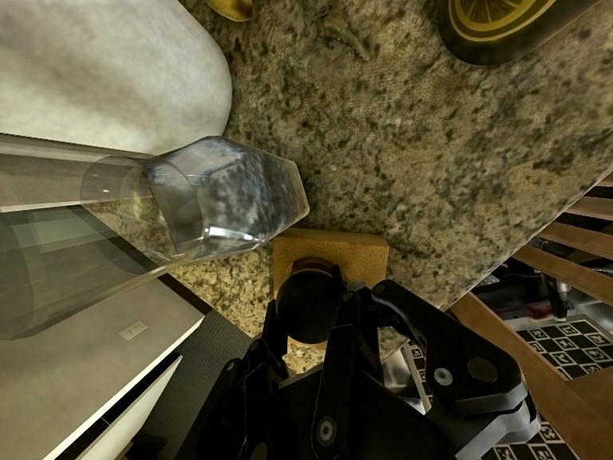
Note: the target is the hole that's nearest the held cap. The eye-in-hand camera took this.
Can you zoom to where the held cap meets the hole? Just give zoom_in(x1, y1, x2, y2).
zoom_in(240, 250, 370, 380)
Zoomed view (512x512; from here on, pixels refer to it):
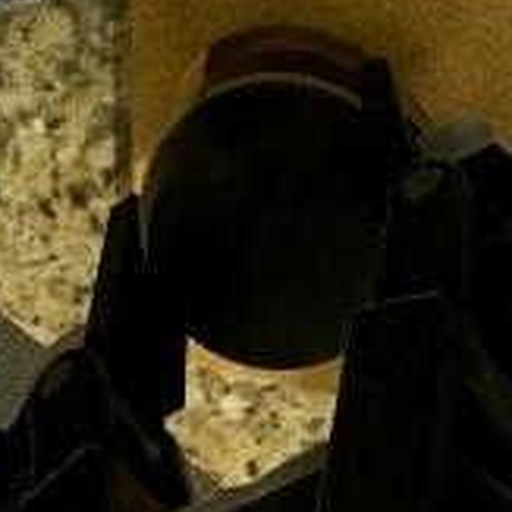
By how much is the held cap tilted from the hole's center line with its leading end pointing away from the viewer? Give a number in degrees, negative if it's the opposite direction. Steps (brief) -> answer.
If it were straight, the held cap would be seen about 32° from end-on
It's seen about 26° from end-on
Its rear end leans 32 - 26 = 6° toward the viewer, so its leading end points away from the viewer
So: 6
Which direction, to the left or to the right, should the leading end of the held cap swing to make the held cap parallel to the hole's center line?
Right
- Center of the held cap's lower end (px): (285, 150)
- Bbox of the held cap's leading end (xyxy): [181, 48, 391, 247]
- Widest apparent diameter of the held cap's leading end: 212 px
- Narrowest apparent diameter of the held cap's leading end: 196 px
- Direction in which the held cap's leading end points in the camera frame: [0.08, -0.16, 0.98]
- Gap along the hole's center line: 4.1 mm
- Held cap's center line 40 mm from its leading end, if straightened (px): (239, 266)
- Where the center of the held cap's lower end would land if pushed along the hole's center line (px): (288, 141)
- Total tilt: 10°
